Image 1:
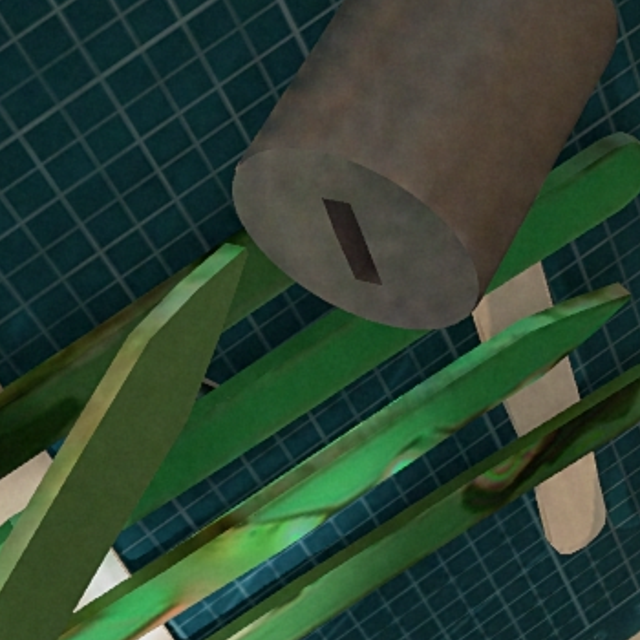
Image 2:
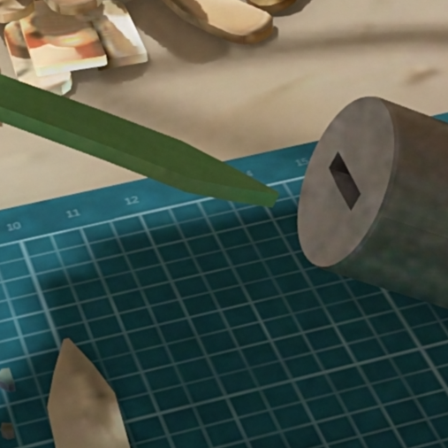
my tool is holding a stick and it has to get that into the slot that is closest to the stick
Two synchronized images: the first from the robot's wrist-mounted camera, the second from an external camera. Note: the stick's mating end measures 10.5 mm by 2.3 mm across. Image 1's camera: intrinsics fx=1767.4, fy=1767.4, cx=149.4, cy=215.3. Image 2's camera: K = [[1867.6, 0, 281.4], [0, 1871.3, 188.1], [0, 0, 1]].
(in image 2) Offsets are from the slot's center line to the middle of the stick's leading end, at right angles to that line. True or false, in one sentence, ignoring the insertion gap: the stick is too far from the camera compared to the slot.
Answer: True, it is too far from the camera.

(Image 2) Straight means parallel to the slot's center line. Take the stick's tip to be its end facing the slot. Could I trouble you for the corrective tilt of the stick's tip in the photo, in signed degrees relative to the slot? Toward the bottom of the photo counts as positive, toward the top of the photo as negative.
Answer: -2°

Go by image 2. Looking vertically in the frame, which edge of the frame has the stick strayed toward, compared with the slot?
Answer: The bottom edge

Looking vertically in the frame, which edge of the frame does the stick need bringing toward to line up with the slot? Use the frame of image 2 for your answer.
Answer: The top edge
